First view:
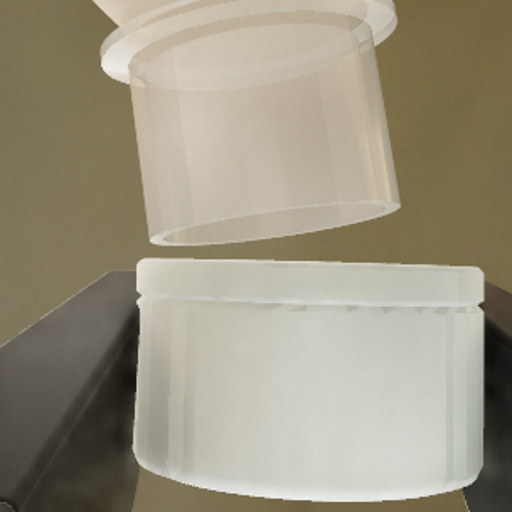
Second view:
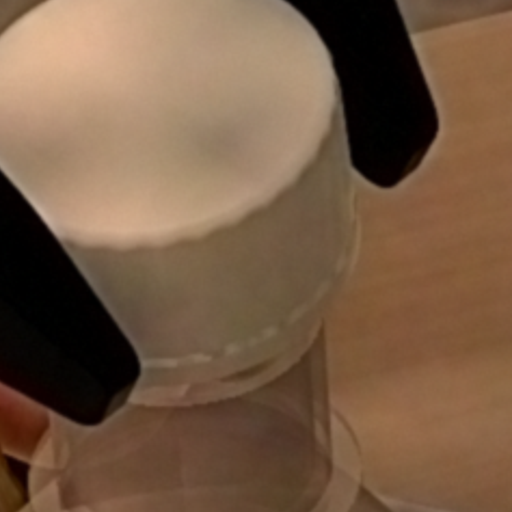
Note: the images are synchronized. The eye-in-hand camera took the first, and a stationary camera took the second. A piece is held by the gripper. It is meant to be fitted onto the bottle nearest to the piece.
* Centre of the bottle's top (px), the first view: (274, 225)
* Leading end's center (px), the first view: (306, 263)
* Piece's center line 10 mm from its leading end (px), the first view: (305, 369)
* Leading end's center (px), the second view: (174, 248)
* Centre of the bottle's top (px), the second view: (180, 312)
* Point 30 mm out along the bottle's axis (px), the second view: (153, 31)
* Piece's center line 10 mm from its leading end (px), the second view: (159, 169)
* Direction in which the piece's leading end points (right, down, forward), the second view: [0.18, 0.66, 0.73]
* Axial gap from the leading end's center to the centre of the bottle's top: 4.3 mm
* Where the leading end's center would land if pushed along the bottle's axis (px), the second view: (178, 286)
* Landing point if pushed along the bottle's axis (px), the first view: (300, 219)

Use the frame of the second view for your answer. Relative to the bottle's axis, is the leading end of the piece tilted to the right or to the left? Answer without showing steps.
Right

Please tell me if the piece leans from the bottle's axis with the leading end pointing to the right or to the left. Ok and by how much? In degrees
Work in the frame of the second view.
4 degrees right

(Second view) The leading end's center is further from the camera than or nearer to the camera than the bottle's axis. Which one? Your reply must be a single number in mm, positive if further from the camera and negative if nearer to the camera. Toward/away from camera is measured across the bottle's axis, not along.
3.7

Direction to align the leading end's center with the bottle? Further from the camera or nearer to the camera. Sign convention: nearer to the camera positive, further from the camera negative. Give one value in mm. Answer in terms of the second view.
3.7

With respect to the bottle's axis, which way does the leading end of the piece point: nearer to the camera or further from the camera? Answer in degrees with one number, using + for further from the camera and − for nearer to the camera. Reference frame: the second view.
9
